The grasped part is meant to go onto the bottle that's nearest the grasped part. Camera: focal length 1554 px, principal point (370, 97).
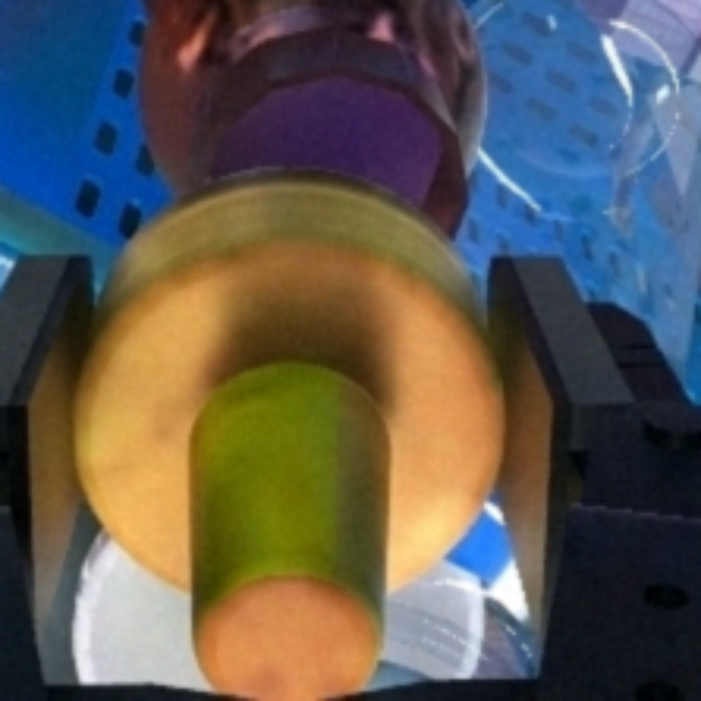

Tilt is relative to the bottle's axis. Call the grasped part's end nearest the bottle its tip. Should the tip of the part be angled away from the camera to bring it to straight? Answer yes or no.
no
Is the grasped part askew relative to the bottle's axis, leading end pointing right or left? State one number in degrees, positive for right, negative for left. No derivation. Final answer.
+3
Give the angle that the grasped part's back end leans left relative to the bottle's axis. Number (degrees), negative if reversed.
+3
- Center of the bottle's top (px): (330, 197)
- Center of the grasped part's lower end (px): (290, 341)
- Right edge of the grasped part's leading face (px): (483, 317)
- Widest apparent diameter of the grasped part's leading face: 389 px
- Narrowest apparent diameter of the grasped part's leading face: 343 px
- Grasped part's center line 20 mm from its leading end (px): (289, 447)
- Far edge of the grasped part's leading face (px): (315, 505)
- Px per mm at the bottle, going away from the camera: 7.2
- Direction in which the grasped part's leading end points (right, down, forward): [-0.05, -0.34, 0.94]
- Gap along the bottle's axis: 34.9 mm
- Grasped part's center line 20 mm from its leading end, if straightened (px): (302, 451)
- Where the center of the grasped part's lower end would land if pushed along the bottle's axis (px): (275, 199)
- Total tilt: 3 degrees
